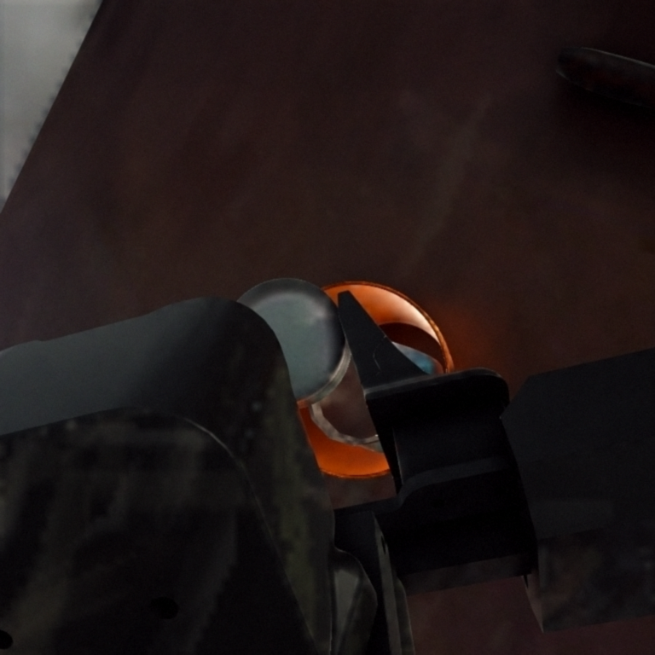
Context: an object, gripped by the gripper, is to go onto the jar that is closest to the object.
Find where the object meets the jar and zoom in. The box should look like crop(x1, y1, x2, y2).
crop(170, 230, 490, 550)
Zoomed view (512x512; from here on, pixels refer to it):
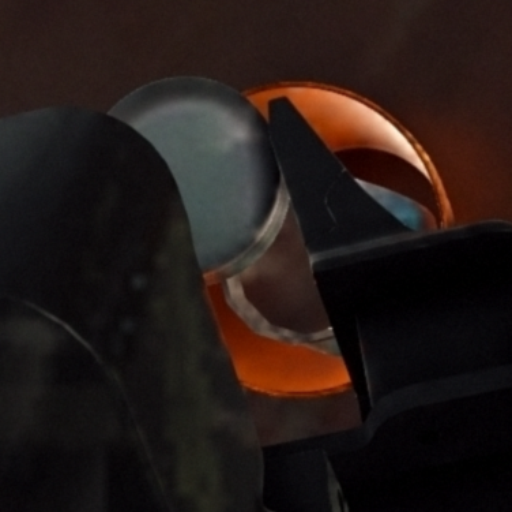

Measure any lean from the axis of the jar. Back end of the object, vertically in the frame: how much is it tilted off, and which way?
10°, up

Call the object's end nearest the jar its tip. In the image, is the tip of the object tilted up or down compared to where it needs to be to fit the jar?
down

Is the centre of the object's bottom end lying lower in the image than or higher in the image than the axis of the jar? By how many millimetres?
higher, 15 mm

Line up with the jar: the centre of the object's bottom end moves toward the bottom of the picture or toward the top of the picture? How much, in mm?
down, 15 mm

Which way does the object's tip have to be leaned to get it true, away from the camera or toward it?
Toward

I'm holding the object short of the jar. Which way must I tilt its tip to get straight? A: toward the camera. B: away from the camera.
A

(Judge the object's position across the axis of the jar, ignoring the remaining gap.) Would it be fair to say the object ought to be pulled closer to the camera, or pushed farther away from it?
pulled

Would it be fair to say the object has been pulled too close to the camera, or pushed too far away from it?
pushed

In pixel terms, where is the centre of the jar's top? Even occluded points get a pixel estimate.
(293, 261)

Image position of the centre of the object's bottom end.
(192, 188)

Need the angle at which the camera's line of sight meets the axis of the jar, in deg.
16°

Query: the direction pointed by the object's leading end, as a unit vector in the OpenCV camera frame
[0.19, 0.26, 0.95]

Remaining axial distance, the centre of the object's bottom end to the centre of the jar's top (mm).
13 mm

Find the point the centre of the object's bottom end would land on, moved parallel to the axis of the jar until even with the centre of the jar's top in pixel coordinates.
(215, 191)

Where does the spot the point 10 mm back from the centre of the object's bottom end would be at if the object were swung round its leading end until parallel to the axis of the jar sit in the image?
(173, 185)

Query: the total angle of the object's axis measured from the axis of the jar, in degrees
13°
